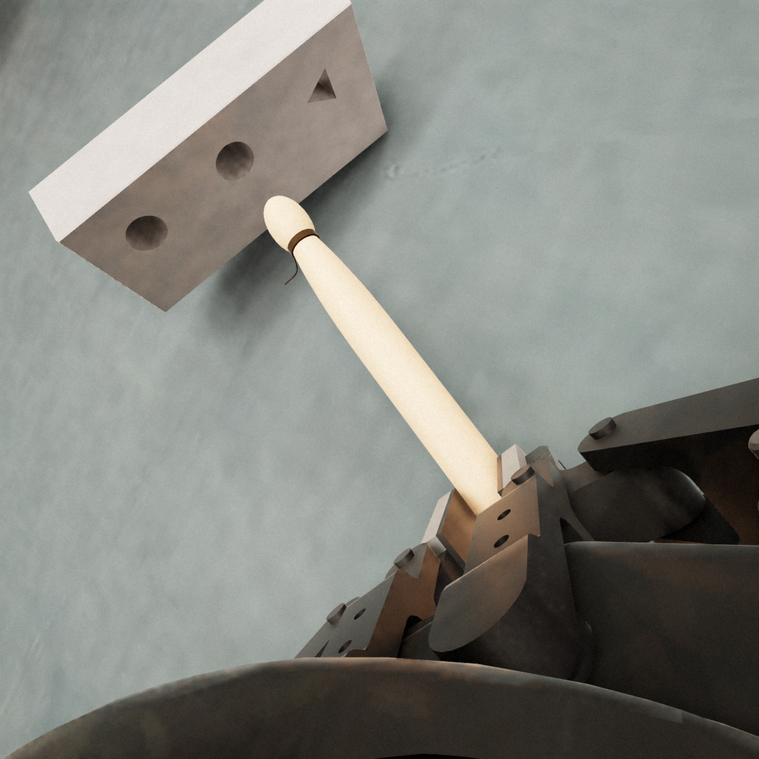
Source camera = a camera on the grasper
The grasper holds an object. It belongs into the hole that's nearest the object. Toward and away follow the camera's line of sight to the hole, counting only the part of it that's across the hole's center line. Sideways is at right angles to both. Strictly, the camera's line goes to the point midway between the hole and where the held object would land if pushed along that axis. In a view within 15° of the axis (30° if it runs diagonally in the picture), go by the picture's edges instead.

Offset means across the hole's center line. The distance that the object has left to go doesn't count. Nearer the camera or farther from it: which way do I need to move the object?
Farther from it.
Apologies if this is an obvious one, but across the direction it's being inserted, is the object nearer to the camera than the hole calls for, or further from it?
nearer
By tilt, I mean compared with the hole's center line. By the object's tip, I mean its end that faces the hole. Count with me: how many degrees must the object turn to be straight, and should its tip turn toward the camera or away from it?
9 degrees, away from the camera.
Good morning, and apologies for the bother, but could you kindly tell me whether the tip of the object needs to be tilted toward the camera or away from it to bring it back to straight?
Away
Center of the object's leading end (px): [271, 201]
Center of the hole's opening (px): [235, 161]
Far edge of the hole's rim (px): [246, 174]
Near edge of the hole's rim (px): [223, 147]
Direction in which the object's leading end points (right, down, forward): [-0.58, -0.78, 0.22]
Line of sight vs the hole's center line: 40°
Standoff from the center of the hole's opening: 27.9 mm
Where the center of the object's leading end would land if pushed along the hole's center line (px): [232, 157]
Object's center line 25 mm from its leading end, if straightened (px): [310, 245]
